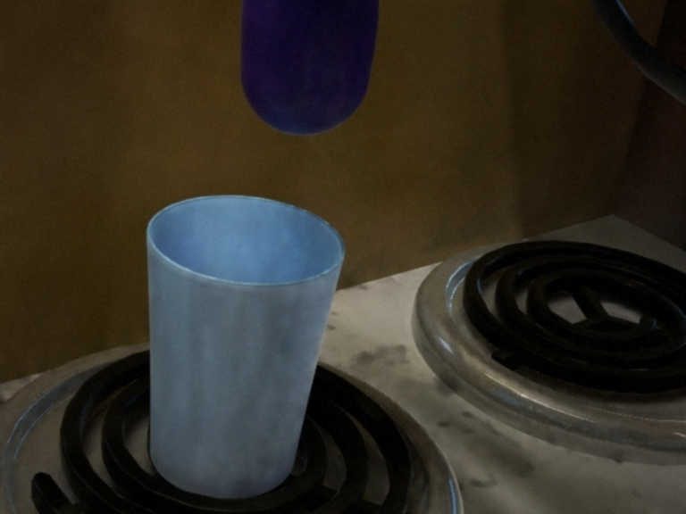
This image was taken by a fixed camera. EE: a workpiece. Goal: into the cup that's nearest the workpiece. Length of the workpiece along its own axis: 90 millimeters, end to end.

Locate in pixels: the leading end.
(300, 133)

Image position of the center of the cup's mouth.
(247, 237)

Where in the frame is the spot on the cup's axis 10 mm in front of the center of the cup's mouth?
(251, 200)

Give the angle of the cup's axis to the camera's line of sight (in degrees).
64°

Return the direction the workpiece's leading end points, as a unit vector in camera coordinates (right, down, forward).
[-0.07, 0.92, 0.37]

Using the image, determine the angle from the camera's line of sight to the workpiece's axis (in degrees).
74°

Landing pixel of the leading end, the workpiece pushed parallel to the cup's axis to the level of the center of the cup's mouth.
(288, 229)

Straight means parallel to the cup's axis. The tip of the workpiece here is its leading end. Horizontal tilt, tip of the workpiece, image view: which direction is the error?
Right

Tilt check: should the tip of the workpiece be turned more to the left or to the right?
left

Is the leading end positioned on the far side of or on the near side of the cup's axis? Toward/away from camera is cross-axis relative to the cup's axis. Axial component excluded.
far side

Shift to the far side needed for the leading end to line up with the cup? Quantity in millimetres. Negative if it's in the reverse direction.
-7.1

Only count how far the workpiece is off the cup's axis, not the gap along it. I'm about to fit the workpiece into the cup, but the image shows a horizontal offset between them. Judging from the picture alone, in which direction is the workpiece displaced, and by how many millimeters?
Right, 9.8 mm.

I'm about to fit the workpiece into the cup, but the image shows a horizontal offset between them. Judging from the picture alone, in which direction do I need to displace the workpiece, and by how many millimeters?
Left, 9.8 mm.

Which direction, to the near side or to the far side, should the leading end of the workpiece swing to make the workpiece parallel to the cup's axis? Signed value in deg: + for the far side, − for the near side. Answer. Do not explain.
+5

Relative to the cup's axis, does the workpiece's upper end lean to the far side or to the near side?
far side
